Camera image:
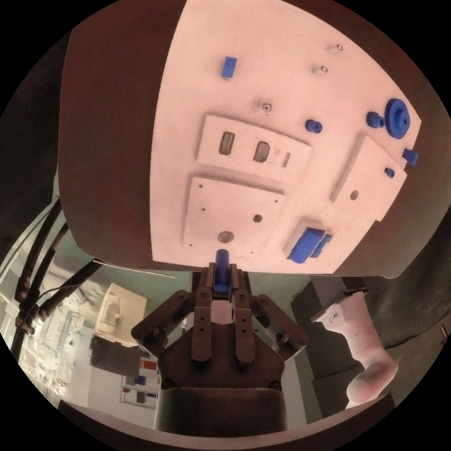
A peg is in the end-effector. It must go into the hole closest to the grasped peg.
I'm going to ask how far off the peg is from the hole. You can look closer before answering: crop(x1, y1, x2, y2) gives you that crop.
crop(170, 210, 270, 310)
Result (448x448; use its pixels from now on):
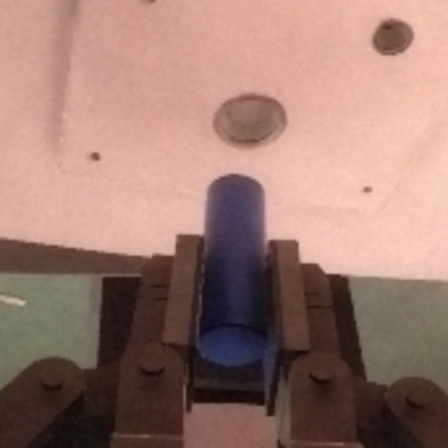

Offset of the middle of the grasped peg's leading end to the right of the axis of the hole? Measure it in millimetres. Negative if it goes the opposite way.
-6
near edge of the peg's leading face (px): (233, 172)
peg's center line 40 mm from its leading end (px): (232, 313)
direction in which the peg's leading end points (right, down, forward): [0.00, -0.55, 0.83]
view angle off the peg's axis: 43°

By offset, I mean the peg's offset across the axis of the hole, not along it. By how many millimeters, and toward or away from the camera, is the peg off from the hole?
3 mm toward the camera.

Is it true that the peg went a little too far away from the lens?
No
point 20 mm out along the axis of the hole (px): (255, 170)
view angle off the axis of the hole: 43°

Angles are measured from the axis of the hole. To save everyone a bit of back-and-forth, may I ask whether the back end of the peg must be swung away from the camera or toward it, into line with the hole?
Away
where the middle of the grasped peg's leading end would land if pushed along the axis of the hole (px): (229, 116)
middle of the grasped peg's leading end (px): (235, 195)
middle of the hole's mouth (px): (250, 121)

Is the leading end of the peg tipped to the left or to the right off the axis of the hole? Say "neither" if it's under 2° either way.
right

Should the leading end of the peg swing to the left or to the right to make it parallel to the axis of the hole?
left
